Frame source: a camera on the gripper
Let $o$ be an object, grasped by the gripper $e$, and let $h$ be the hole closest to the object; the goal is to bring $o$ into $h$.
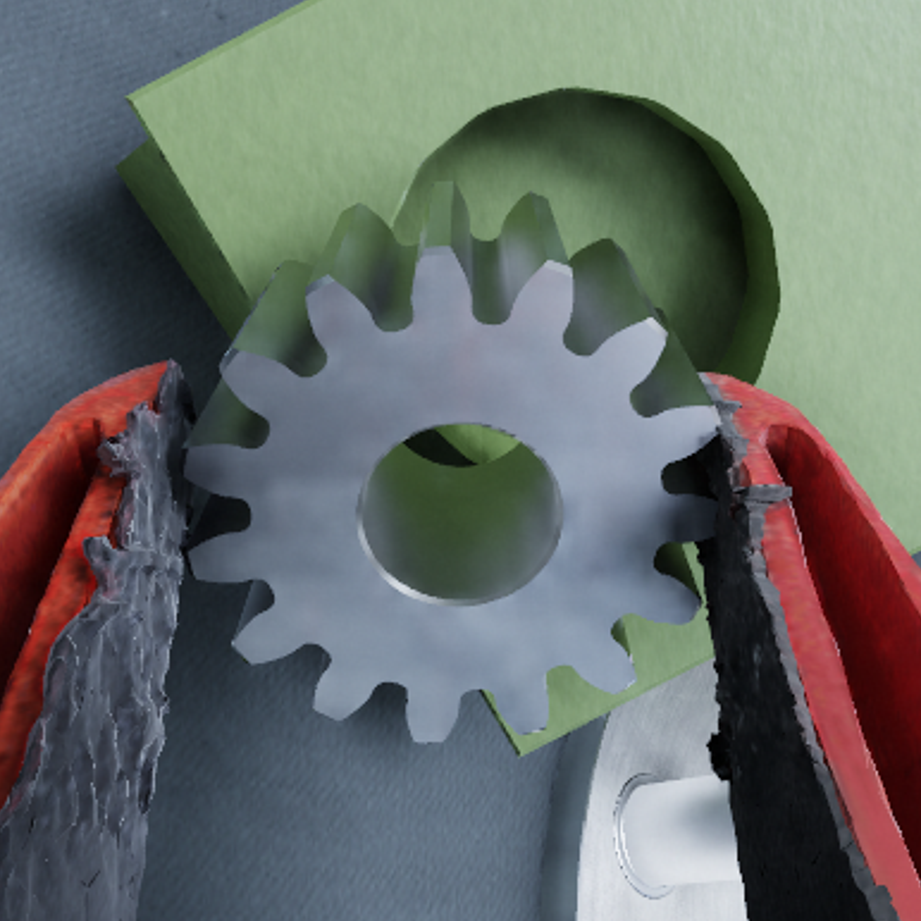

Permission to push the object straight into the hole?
Not yet. Swing the object's tail end 7° toward the top of the picture, pivoting on its leading end. Move the object 12.7 mm to the right and 7.8 mm toward the top of the picture. Then guide it straight in.

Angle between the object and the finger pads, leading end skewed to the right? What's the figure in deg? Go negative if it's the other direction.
0
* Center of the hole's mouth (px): [580, 295]
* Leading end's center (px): [461, 394]
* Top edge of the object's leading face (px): [457, 179]
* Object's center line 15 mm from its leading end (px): [461, 459]
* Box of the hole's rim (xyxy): [377, 86, 780, 486]
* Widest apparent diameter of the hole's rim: 405 px
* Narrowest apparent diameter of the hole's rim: 396 px
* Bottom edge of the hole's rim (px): [580, 489]
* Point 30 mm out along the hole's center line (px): [612, 355]
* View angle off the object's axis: 22°

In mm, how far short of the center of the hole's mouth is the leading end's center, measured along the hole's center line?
Hard to tell from nearly end-on: probably 6 to 19 mm. A side view would help.
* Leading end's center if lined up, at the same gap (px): [591, 314]
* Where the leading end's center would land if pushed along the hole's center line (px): [463, 368]
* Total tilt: 7°
